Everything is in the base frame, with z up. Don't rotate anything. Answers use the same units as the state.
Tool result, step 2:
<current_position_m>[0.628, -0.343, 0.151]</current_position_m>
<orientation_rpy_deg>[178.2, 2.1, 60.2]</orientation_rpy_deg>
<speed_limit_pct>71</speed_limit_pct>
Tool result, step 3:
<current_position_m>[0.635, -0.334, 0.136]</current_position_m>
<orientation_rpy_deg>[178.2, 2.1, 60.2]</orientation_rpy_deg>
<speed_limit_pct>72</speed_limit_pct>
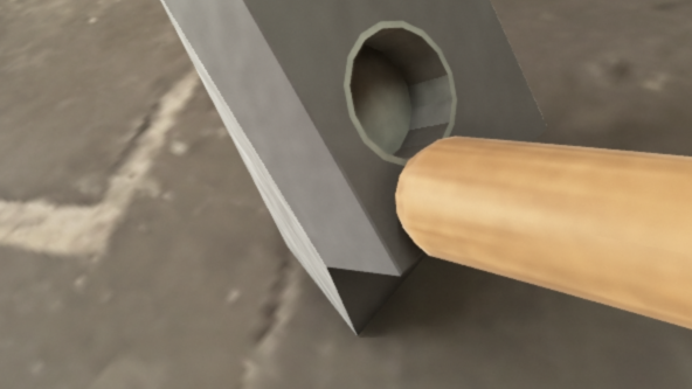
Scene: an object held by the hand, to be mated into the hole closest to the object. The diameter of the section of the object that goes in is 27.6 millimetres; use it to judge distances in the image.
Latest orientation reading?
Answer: [178.2, 2.1, 60.2]
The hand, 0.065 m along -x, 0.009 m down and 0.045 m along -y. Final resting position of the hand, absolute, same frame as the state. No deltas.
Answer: [0.570, -0.379, 0.127]
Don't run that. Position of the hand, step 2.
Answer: [0.628, -0.343, 0.151]
